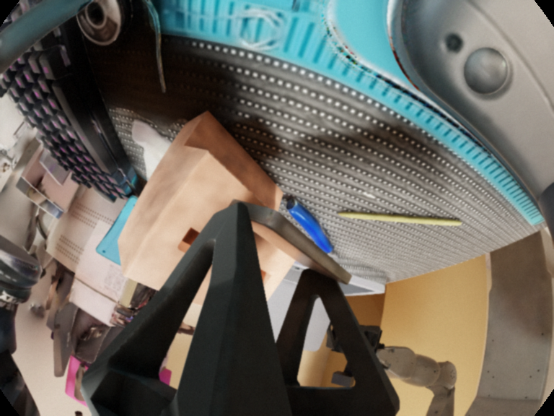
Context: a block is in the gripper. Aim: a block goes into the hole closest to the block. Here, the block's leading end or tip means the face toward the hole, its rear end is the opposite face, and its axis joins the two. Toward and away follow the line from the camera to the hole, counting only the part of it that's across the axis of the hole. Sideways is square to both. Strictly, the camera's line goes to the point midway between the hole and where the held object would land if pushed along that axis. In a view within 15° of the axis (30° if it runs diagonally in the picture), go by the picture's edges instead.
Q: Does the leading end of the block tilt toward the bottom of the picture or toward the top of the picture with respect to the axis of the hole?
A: down

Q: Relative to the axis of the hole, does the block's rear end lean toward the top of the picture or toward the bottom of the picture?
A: up

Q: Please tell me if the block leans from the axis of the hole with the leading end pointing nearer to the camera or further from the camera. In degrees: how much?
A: further, 6.7°

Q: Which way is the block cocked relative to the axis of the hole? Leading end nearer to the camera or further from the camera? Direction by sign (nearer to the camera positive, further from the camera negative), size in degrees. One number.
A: -6.7

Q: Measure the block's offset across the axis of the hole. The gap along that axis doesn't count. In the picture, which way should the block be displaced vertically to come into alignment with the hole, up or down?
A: Down

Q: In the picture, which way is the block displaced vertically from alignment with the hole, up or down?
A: Up
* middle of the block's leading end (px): (271, 238)
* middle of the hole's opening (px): (231, 265)
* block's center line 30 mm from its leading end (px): (323, 259)
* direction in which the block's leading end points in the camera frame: [-0.63, -0.15, 0.76]
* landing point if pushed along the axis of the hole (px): (254, 227)
